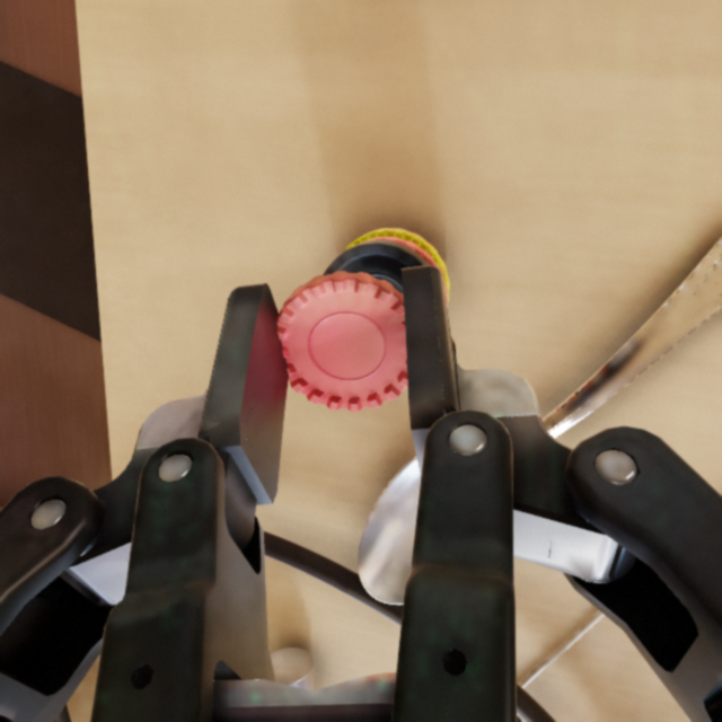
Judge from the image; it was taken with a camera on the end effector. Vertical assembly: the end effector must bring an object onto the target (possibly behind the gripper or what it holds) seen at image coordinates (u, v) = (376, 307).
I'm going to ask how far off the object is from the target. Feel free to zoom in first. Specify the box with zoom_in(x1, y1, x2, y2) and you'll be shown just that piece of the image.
zoom_in(220, 150, 530, 460)
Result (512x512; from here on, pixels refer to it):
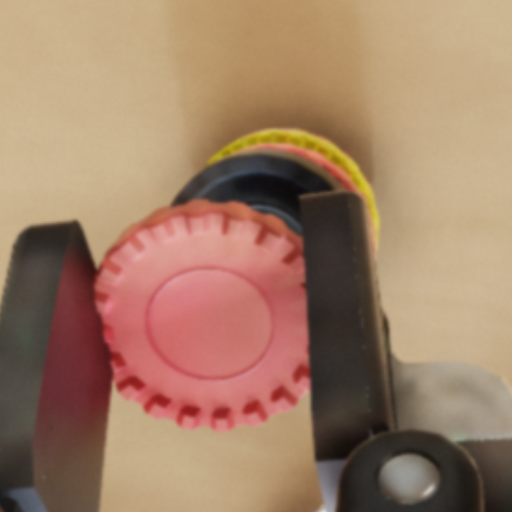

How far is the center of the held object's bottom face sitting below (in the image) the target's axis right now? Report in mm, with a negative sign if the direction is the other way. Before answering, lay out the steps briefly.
Leading end at (212, 311), target at (257, 260)
Gap along the axis ≈ 21.7 mm
Pushed straight on, it lands at (250, 269)
Its miss has a component of 9.9 px toward the bottom of the picture
Scale that way ≈ 6.43 px/mm
Offset = 9.9 / 6.43 = 1.5 mm
Answer: 1.5

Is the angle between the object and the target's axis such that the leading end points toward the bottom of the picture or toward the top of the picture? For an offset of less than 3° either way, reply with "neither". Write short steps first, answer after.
Leading end at (212, 311)
10 mm back along its center line: (207, 349)
If it were straight, that would be at (191, 334)
The difference has a component of 14.8 px toward the bottom of the picture
At about 7.71 px/mm, that's 14.8 / 7.71 = 1.9 mm
Its rear end leans asin(1.9 / 10) = 11° that way, so its leading end points toward the top of the picture
Answer: Up

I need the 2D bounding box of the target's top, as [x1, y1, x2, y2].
[156, 153, 363, 360]

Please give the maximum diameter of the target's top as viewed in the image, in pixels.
213

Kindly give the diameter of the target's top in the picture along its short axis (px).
200

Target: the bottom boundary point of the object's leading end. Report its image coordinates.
(215, 411)

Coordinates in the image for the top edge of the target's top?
(258, 152)

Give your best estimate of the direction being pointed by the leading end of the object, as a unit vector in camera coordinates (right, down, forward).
[0.06, -0.51, 0.86]

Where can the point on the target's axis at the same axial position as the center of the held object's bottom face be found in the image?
(220, 300)
